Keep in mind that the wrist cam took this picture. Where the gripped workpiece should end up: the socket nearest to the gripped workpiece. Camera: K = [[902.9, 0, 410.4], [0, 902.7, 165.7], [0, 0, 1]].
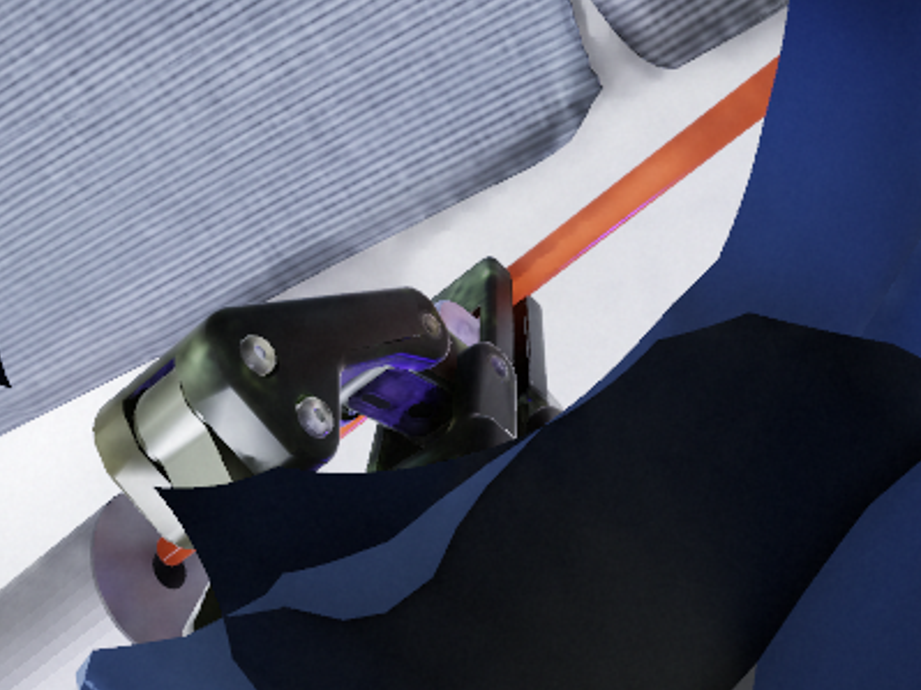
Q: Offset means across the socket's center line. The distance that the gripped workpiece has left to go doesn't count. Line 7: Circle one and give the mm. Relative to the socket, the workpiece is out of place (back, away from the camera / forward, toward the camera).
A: Back, away from the camera, 1.7 mm
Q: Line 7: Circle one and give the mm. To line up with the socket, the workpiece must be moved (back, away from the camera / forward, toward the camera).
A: Forward, toward the camera, 1.7 mm
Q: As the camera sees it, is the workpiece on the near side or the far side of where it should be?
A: the far side
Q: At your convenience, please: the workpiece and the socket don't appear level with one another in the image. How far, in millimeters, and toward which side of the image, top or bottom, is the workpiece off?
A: Toward the top, 3.9 mm
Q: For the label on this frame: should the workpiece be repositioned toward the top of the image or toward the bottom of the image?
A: Bottom
